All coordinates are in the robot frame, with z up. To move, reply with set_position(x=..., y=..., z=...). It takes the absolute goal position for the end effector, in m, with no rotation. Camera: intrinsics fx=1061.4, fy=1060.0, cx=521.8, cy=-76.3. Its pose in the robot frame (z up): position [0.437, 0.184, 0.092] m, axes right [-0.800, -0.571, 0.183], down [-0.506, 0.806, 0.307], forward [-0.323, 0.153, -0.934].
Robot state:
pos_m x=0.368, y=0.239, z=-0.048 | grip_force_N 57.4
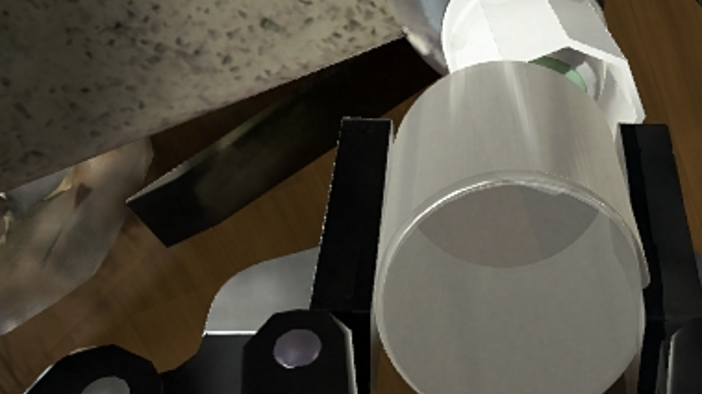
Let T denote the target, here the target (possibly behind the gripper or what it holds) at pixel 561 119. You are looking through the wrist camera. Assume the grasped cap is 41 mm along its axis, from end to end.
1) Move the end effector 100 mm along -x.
set_position(x=0.268, y=0.239, z=-0.048)
